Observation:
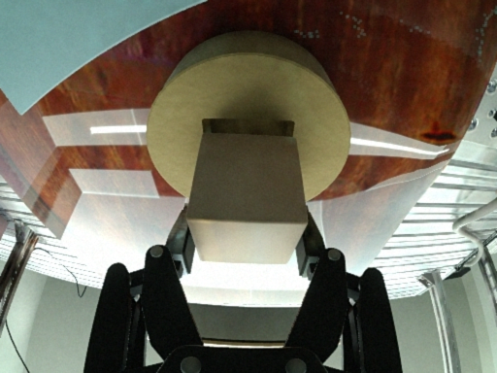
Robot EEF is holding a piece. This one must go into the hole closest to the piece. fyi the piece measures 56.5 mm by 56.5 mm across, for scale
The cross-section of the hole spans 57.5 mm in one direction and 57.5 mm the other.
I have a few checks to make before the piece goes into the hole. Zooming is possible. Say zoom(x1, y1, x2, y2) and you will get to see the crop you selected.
zoom(180, 80, 390, 290)
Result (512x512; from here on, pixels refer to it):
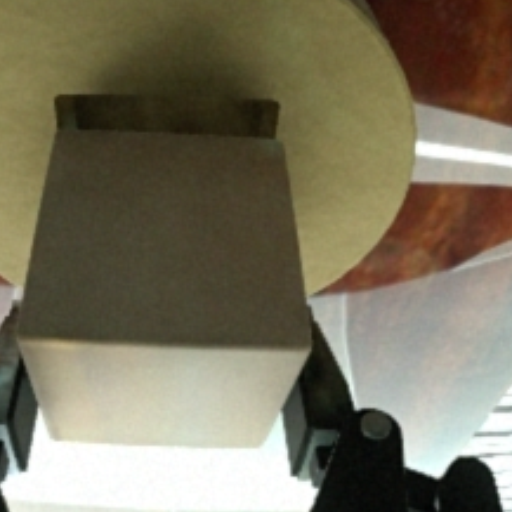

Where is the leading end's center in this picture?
[165, 207]

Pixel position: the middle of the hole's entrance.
[165, 181]

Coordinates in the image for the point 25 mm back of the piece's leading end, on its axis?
[163, 281]

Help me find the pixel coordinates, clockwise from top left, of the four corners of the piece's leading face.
[54, 126], [284, 136], [251, 271], [71, 264]

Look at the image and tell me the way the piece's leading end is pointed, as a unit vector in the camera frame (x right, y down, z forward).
[0.02, -0.80, 0.60]

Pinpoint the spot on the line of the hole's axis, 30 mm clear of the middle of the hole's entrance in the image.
[161, 262]

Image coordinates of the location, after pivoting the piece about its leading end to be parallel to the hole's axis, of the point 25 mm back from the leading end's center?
[162, 277]

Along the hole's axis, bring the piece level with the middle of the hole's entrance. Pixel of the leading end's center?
[166, 190]

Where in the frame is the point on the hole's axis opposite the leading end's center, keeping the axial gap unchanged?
[164, 198]

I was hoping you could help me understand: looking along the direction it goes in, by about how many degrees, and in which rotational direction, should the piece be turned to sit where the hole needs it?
2° counterclockwise

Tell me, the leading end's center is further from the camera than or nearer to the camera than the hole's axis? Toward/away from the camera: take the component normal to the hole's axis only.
Further

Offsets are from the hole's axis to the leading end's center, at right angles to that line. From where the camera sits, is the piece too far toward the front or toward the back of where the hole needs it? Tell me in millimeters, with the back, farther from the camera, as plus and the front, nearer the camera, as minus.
+3.4 mm

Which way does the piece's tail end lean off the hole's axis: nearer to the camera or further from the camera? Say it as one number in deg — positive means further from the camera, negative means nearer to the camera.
4
